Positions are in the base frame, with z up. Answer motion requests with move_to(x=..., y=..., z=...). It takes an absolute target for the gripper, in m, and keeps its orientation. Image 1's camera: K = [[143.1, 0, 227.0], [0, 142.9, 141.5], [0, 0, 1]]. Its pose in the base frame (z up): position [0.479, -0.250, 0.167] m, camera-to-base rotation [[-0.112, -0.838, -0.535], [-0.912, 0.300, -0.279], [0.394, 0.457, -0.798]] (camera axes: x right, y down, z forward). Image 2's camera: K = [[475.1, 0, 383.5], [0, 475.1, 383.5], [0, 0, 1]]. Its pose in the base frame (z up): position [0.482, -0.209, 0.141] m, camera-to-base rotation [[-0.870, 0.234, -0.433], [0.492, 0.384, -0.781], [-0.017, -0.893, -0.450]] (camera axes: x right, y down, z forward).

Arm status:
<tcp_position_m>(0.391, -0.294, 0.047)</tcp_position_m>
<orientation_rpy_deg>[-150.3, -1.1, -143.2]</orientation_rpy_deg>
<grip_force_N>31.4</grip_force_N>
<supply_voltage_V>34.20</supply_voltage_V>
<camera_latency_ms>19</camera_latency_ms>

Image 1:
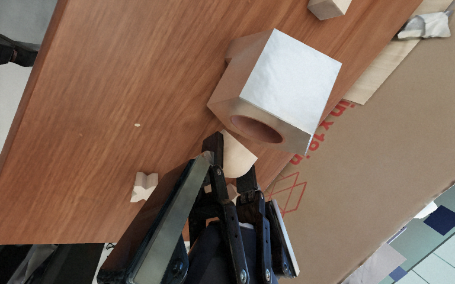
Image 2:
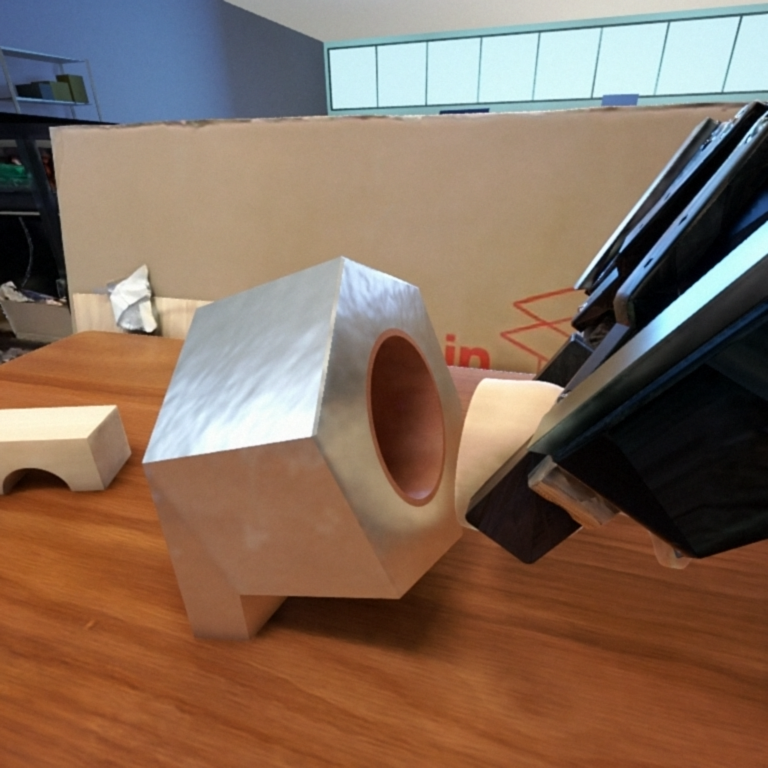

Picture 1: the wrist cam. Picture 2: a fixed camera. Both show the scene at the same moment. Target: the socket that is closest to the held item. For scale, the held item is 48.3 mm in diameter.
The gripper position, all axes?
(0.391, -0.294, 0.047)
